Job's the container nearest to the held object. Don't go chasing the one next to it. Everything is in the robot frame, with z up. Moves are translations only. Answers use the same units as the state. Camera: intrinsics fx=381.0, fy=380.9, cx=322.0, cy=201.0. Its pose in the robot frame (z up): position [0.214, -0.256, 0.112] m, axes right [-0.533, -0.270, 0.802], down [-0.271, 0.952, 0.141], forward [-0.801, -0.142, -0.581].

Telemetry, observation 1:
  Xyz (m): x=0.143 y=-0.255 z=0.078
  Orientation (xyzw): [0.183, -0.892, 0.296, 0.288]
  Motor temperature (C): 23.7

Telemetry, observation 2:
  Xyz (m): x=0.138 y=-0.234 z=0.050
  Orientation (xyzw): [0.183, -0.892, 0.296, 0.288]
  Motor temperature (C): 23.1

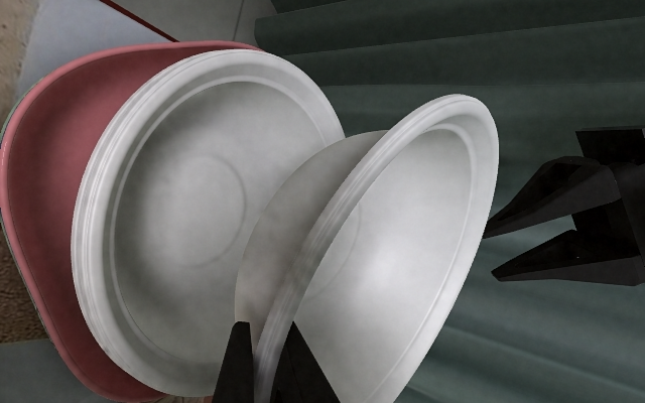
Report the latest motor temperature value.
23.1 C

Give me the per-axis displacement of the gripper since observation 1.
x=-0.005 y=0.021 z=-0.028

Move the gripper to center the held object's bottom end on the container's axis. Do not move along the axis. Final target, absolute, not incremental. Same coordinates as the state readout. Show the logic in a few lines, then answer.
Now at x=0.138 y=-0.234 z=0.050
Move by x=0.012 y=-0.001 z=0.000
x: 0.138 + 0.012 = 0.150
y: -0.234 - 0.001 = -0.235
z: 0.050 + 0.000 = 0.050
Final answer: x=0.150 y=-0.235 z=0.050
